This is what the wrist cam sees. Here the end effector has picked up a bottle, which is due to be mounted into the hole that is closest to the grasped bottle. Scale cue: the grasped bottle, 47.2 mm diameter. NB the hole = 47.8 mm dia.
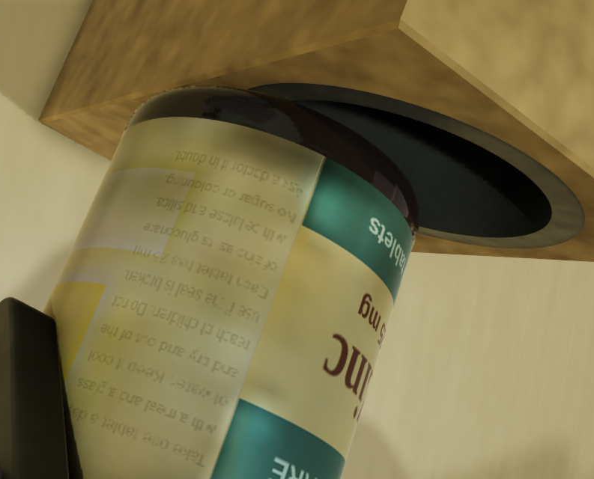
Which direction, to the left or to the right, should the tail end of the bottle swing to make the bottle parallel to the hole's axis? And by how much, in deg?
left, 1°
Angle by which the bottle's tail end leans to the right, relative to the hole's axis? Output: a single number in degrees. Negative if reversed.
1
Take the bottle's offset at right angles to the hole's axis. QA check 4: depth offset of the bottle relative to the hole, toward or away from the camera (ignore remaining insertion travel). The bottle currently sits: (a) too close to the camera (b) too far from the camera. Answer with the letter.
a
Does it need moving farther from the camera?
Yes.
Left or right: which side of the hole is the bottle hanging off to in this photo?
left
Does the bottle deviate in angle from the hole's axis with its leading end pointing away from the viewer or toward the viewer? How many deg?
away, 8°
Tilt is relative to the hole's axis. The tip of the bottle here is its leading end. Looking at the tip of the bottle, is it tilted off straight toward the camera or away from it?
Away
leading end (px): [277, 164]
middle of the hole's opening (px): [395, 175]
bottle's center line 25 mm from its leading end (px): [221, 309]
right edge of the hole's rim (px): [542, 228]
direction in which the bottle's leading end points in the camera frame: [0.34, -0.88, 0.33]
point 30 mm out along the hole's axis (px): [331, 354]
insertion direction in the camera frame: [0.36, -0.91, 0.19]
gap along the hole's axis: 5 mm
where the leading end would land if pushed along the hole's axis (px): [289, 133]
